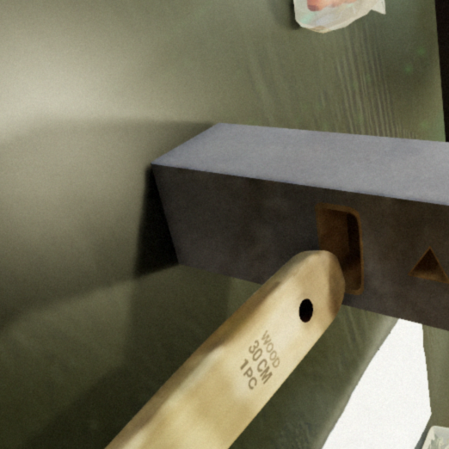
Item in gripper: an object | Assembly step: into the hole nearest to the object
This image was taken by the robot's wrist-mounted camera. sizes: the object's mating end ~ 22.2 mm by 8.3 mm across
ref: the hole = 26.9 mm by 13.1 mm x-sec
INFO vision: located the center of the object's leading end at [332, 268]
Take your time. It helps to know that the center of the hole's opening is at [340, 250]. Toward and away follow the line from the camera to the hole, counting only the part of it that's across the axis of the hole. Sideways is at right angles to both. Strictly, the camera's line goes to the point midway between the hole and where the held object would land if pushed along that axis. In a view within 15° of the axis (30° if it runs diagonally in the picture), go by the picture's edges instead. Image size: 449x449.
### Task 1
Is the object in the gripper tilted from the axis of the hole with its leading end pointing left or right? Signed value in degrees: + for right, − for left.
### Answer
-0.8

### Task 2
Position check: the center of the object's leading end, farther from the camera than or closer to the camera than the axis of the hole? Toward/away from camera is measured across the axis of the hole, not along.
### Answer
Farther

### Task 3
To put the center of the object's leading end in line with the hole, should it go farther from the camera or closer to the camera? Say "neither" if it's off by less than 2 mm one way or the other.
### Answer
Closer

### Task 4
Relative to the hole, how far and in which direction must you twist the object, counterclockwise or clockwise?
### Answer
Twist it 13.0° clockwise.

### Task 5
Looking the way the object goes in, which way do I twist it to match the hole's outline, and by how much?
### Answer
Clockwise, 13.0°

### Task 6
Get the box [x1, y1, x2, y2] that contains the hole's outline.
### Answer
[317, 207, 362, 292]

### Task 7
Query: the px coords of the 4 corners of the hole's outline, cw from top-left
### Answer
[317, 207], [358, 213], [362, 292], [324, 283]

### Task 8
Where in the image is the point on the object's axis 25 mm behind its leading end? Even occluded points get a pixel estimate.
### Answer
[289, 317]

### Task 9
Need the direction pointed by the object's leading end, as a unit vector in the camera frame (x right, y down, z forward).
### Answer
[0.50, -0.57, 0.65]

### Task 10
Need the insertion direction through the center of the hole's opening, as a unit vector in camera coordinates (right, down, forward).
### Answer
[0.51, -0.56, 0.65]

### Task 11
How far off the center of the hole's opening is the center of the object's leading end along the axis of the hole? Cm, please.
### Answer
0.51 cm

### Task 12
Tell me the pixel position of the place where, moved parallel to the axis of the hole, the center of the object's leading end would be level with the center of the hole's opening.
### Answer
[340, 259]

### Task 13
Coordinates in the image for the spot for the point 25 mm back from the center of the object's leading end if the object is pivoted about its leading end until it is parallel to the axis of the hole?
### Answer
[289, 316]

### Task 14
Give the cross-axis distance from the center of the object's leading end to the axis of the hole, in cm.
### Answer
0.31
